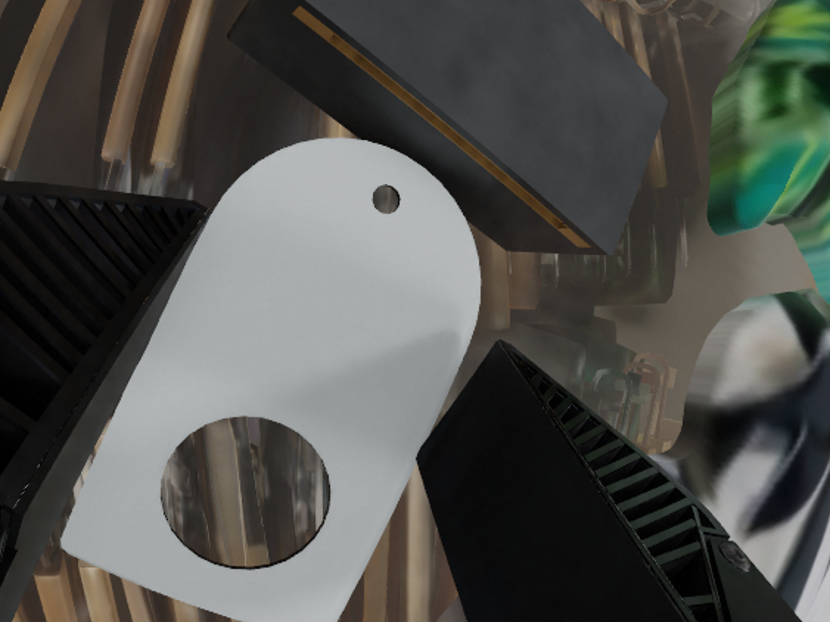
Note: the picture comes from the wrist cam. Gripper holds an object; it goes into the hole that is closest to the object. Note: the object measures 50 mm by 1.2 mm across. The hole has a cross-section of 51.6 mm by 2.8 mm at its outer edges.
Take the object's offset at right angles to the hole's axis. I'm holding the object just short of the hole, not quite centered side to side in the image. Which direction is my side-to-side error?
Leftward.
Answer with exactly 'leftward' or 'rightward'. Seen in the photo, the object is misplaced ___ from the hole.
leftward
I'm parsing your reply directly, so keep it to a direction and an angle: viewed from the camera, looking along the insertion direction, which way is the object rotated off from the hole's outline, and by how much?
counterclockwise 9.3°
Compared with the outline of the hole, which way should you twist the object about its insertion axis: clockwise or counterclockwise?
Twist it clockwise.
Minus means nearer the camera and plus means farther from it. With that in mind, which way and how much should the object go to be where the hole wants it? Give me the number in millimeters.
-13.7 mm
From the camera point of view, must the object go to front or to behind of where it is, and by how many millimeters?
To front, 13.7 mm
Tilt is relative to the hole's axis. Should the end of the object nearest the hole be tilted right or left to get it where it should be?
right
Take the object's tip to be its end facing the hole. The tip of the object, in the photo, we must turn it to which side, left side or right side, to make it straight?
right
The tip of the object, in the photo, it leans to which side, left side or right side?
left
